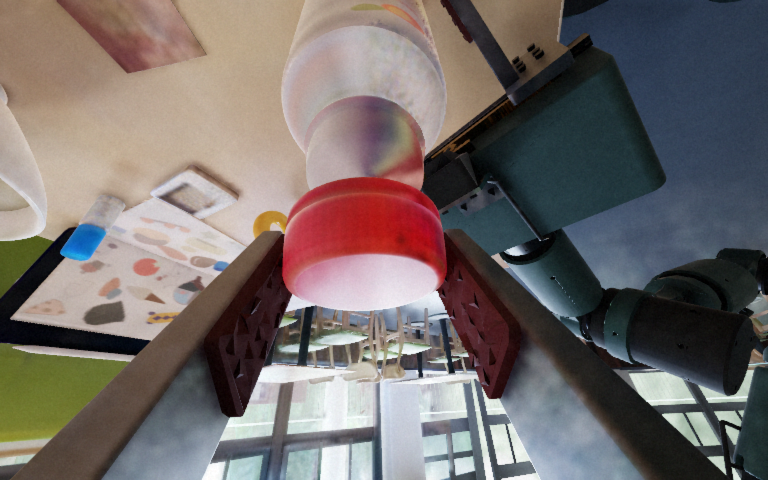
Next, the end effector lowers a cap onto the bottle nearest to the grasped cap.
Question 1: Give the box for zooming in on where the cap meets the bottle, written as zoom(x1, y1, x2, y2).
zoom(220, 90, 490, 360)
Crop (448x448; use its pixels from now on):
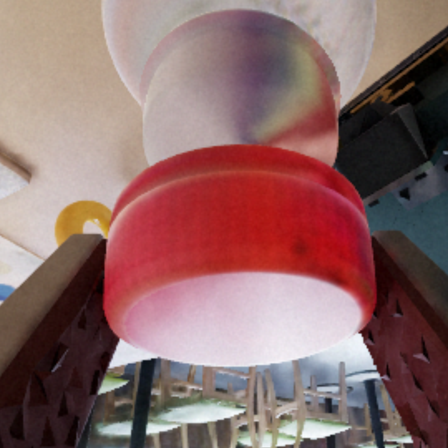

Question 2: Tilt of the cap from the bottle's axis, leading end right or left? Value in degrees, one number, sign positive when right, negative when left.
-1

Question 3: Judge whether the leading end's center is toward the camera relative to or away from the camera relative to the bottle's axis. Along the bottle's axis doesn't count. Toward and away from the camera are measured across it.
away

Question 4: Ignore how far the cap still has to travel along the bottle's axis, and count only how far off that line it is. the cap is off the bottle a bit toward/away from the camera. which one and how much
away, 2 mm

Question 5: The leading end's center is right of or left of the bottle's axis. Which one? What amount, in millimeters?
0 mm

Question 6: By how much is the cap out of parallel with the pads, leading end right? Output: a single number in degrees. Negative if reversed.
0

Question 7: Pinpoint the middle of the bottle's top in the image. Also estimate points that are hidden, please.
(241,155)

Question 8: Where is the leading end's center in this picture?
(241,232)

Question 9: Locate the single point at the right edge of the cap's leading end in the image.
(360,230)

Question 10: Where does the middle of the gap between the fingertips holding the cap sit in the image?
(241,279)

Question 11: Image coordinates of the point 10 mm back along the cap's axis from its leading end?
(242,285)

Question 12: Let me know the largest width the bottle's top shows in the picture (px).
198

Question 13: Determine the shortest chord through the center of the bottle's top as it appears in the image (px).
144

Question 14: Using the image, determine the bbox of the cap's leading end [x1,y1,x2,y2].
[112, 142, 363, 288]

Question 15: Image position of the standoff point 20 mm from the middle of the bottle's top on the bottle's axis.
(241,245)

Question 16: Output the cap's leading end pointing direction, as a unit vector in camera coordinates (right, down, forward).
[-0.06, -0.84, 0.53]

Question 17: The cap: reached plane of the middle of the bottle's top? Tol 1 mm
no

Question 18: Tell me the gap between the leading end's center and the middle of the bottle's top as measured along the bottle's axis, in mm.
16

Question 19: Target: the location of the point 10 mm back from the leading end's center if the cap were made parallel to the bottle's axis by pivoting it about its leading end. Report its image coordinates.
(241,285)

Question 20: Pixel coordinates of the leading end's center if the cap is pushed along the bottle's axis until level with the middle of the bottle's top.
(241,161)

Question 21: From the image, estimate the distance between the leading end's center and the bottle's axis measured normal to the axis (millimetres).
2
